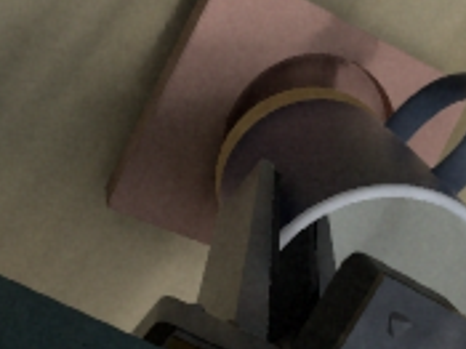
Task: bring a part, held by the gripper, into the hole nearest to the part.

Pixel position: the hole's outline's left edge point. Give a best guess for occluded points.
(222, 151)

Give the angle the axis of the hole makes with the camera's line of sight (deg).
24°

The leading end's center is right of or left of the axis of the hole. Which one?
left

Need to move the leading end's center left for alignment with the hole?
no

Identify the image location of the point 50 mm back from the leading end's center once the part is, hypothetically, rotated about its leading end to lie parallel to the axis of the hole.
(350, 220)

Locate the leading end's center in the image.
(307, 175)

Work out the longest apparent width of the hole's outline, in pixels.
183 px

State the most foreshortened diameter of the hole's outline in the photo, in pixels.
167 px

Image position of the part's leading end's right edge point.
(395, 170)

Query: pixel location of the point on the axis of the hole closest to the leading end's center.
(317, 148)

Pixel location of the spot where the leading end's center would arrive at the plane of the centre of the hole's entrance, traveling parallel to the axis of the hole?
(303, 170)

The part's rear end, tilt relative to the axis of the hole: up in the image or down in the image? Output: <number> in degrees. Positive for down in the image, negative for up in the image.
4

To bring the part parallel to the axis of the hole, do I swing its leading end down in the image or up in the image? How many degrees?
down, 4°

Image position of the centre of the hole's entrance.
(312, 143)

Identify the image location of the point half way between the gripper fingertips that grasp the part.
(271, 204)

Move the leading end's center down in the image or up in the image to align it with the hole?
up

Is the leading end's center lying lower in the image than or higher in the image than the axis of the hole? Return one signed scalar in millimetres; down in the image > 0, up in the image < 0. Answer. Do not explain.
11.5

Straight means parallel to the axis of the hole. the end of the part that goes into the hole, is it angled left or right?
right

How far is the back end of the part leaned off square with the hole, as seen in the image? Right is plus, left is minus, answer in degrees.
-6°

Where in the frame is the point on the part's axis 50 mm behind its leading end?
(335, 230)
